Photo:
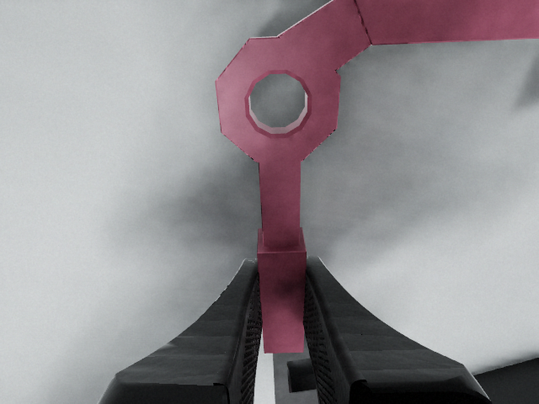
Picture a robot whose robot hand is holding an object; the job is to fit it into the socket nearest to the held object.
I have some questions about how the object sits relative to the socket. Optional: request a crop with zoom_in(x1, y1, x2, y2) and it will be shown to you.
zoom_in(160, 194, 370, 404)
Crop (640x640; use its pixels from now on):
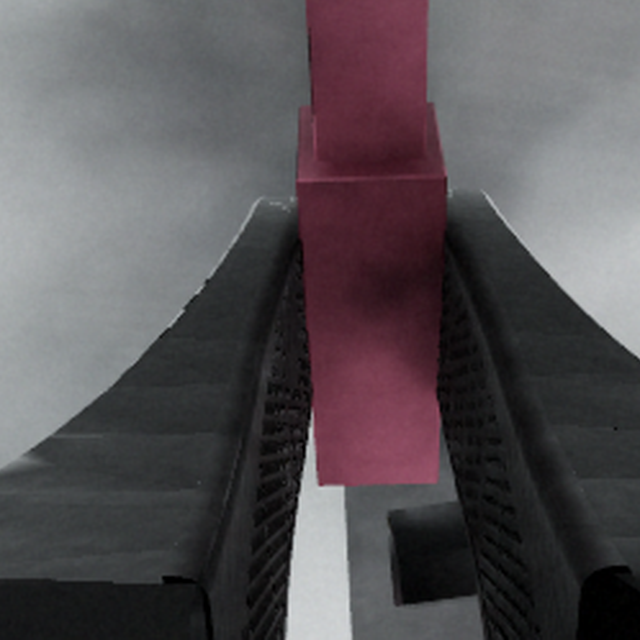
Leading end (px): (375, 439)
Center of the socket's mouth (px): (443, 549)
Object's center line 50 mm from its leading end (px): (369, 152)
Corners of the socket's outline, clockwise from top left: (385, 511), (489, 495), (507, 590), (394, 606)
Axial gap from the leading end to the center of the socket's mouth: 27.5 mm
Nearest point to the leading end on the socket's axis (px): (419, 436)
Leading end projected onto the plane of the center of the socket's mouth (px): (404, 551)

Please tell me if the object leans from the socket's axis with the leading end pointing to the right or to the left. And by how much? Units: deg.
Left, 8 degrees

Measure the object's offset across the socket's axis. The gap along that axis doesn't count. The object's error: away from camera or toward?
Away from the camera.
